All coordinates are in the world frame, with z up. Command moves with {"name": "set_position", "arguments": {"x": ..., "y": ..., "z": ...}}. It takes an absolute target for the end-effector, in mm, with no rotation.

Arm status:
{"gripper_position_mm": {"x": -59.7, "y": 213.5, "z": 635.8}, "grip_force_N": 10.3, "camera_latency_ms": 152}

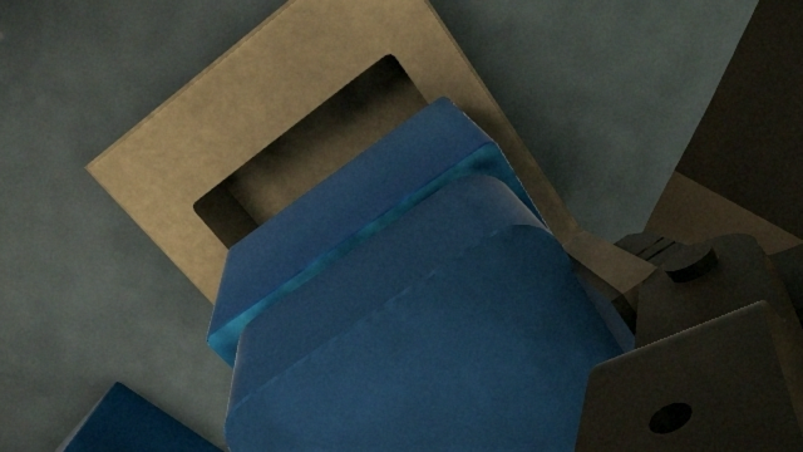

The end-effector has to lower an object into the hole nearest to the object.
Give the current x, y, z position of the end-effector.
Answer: {"x": -59.7, "y": 213.5, "z": 635.8}

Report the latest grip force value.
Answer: 10.3 N
